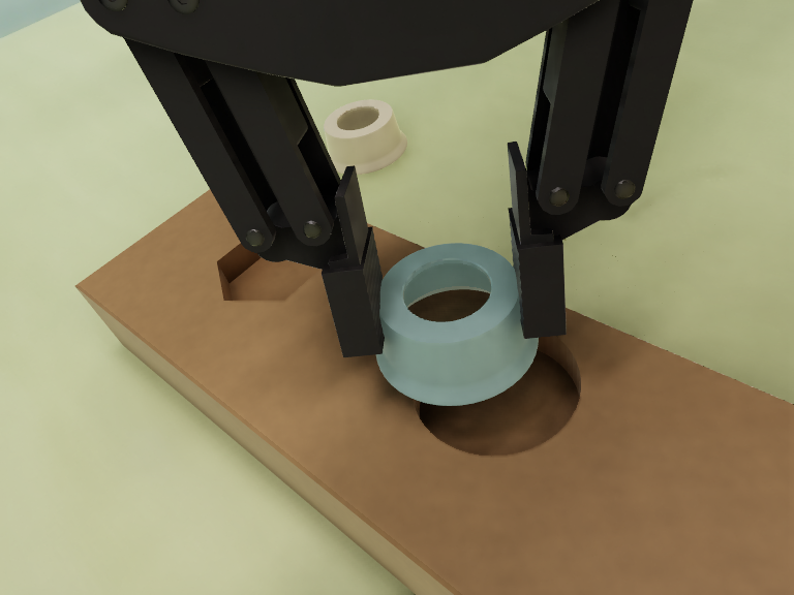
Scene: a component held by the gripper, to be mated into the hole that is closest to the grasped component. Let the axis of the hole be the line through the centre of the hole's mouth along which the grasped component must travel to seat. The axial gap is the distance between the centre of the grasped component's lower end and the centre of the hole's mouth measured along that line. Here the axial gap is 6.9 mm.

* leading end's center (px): (455, 339)
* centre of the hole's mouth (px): (494, 380)
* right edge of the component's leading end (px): (536, 326)
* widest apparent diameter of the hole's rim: 170 px
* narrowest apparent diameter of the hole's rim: 137 px
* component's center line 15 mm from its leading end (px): (447, 291)
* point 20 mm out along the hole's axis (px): (484, 320)
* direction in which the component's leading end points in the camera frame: [0.18, 0.71, 0.69]
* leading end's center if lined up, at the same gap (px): (491, 361)
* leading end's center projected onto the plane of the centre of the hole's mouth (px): (459, 358)
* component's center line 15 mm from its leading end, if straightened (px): (445, 292)
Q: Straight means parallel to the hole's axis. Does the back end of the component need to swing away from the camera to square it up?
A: No
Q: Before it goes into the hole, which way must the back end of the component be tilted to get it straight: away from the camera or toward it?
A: The back end must be tilted 1.6° toward the camera.
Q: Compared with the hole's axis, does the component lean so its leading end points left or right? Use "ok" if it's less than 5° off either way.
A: ok
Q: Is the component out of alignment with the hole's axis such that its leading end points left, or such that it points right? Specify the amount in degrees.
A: left, 1.4°
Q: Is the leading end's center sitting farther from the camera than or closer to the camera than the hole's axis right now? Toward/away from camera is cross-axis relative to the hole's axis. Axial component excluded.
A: farther
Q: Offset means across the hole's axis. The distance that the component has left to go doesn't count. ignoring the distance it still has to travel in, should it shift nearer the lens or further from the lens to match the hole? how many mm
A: nearer the lens, 8 mm
